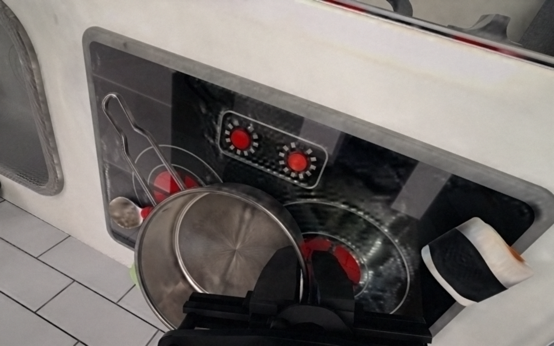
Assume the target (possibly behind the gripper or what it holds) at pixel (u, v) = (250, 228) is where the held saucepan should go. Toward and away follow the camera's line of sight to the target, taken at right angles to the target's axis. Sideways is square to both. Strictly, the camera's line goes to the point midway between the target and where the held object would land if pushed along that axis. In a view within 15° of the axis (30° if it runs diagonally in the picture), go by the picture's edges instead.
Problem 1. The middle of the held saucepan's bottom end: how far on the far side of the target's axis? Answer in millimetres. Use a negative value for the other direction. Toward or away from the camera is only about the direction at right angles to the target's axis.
-3.4
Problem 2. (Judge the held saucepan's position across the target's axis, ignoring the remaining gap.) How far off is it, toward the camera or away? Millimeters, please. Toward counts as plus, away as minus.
+3.4 mm
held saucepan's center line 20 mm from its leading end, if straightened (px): [219, 272]
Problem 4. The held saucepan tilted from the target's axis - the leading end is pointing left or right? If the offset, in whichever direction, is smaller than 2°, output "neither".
neither
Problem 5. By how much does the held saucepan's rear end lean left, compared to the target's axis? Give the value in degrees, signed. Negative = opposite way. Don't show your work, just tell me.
-1
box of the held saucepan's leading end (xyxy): [173, 183, 304, 308]
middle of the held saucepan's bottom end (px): [236, 249]
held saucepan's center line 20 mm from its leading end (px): [224, 266]
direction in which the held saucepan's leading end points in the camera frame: [0.19, -0.22, 0.96]
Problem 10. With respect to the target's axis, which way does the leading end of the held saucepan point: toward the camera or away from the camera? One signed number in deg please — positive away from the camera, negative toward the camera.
18
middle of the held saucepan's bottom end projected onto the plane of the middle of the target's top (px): [253, 225]
